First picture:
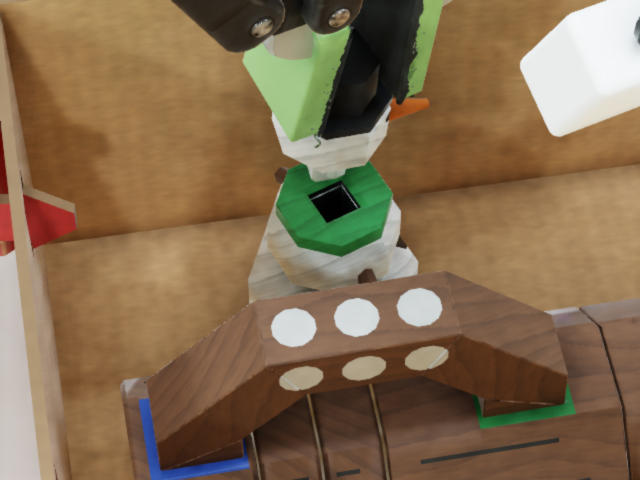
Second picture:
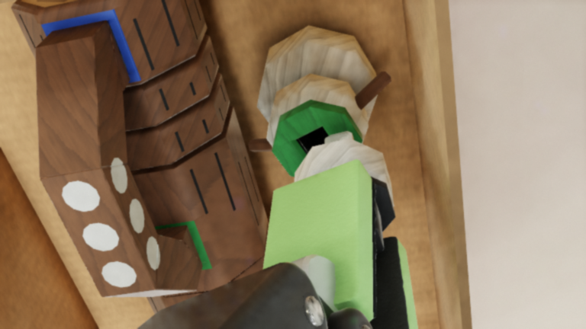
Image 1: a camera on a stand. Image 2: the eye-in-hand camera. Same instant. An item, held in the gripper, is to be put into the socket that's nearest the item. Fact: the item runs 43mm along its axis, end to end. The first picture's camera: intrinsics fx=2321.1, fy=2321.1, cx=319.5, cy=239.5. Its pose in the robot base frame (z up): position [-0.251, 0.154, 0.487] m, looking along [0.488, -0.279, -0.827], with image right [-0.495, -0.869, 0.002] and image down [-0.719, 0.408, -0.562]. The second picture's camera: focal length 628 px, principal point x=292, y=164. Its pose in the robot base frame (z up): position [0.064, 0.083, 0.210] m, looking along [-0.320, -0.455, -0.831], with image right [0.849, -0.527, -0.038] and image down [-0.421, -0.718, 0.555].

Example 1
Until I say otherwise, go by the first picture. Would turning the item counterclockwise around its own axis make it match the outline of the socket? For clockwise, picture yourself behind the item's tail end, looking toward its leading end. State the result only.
yes
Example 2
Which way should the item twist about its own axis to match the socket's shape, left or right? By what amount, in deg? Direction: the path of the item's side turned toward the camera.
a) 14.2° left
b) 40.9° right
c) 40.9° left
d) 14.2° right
d
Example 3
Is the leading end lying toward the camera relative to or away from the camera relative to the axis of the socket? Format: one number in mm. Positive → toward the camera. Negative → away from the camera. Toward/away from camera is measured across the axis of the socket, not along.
-7.1
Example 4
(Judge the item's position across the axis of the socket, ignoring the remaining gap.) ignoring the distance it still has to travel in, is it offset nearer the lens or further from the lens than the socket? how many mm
further from the lens, 7.1 mm
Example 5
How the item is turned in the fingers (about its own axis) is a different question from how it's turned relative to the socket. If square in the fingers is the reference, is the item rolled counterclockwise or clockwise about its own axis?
clockwise
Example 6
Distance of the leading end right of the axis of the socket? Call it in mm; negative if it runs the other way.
-2.7
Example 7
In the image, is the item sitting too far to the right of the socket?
No
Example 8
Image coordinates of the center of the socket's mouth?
x=334, y=198
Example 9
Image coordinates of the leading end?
x=322, y=171
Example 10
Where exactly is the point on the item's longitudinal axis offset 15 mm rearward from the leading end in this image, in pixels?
x=328, y=132
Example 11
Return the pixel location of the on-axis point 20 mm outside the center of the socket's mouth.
x=334, y=146
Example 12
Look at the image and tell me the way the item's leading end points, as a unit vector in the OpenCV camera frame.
[-0.08, 0.56, 0.83]
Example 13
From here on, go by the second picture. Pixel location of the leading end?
x=341, y=139
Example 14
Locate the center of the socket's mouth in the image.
x=316, y=146
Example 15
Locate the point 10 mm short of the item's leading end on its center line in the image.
x=342, y=161
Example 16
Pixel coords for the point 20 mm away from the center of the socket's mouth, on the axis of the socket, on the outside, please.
x=316, y=186
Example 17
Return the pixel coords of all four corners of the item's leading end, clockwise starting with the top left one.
x=327, y=133, x=349, y=128, x=355, y=146, x=333, y=151
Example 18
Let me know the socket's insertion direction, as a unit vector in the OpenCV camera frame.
[0.04, -0.55, 0.83]
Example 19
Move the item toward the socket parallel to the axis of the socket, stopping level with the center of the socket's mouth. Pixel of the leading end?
x=341, y=138
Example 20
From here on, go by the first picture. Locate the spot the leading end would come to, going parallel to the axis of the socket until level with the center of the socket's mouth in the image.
x=322, y=172
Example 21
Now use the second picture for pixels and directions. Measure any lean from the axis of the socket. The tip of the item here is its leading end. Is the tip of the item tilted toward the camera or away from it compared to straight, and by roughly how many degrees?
Toward the camera, 4.5°
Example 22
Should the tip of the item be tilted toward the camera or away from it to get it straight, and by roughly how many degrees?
Away from the camera, 4.5°
